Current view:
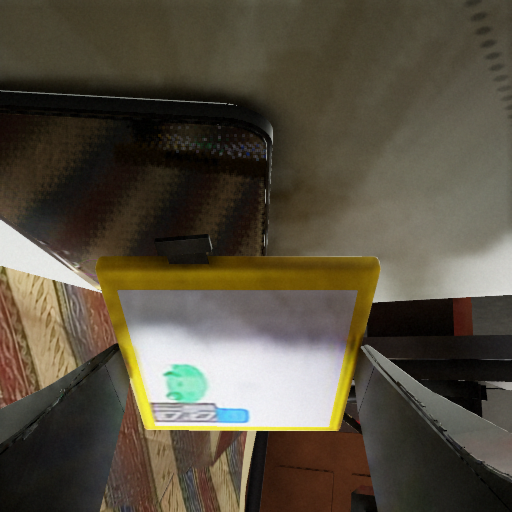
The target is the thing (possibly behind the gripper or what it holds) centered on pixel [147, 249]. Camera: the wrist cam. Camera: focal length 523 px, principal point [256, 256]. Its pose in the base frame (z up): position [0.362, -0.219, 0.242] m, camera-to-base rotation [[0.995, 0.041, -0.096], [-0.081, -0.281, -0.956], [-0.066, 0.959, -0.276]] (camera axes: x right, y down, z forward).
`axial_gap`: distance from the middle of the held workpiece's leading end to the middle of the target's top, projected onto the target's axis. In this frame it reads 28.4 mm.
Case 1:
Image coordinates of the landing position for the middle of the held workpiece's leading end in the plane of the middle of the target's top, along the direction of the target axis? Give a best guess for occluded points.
[247, 256]
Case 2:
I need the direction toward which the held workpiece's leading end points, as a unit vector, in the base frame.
[-0.09, -0.46, -0.88]
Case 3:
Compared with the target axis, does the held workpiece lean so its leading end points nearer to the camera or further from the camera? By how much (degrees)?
28.1° further
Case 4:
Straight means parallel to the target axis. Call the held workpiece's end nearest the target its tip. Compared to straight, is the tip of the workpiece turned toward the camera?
No
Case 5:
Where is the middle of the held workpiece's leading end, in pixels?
[240, 352]
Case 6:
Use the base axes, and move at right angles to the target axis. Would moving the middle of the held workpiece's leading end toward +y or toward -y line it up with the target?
+y
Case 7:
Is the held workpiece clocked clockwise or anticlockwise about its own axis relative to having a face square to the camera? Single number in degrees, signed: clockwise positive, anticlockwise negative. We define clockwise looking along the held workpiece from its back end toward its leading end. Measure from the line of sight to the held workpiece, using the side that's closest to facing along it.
-2.3
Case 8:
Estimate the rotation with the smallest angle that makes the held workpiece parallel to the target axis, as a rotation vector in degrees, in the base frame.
[28, -5, 0]
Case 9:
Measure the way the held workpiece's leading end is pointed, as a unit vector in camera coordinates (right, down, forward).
[0.01, -0.72, 0.70]
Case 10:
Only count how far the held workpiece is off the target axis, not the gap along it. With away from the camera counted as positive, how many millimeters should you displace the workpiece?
4 mm
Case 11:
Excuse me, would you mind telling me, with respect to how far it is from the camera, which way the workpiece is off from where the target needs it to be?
Too near the camera
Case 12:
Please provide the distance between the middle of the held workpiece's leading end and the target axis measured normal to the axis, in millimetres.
30
